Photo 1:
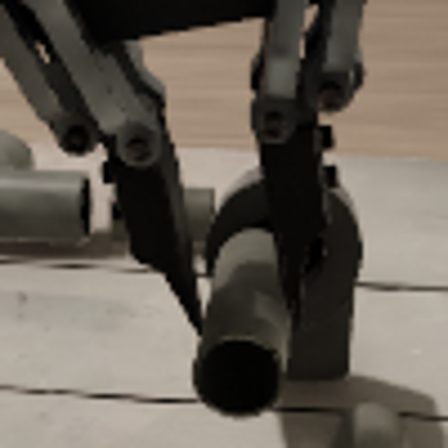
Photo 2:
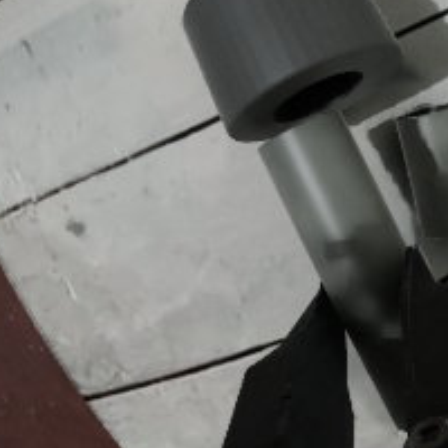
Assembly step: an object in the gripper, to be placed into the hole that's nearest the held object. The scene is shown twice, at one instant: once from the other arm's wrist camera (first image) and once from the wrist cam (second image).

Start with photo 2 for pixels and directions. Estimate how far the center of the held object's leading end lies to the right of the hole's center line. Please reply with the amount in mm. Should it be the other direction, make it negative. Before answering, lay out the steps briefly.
Leading end at (298, 130), hole at (318, 98)
Gap along the axis ≈ 4.0 mm
Pushed straight in, it lands at (291, 115)
Its miss has a component of 31.3 px left
Scale that way ≈ 4.29 px/mm
Offset = 31.3 / 4.29 = 7.3 mm
So: -7.3
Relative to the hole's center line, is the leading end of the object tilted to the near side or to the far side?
Near side
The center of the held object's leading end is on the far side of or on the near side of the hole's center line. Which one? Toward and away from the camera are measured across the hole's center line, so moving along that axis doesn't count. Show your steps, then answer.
Leading end at (298, 130), hole at (318, 98)
Gap along the axis ≈ 4.0 mm
Pushed straight in, it lands at (291, 115)
Its miss has a component of 3.7 px to the far side
Scale that way ≈ 1.15 px/mm
Offset = 3.7 / 1.15 = 3.2 mm
So: Far side
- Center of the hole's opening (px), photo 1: (282, 255)
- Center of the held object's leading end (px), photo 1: (254, 267)
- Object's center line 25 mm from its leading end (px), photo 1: (250, 298)
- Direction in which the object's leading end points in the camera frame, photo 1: [0.12, -0.50, 0.86]
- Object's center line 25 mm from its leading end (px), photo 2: (345, 226)
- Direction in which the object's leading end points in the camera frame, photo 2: [-0.44, -0.89, 0.15]
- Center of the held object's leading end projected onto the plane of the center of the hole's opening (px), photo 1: (255, 264)
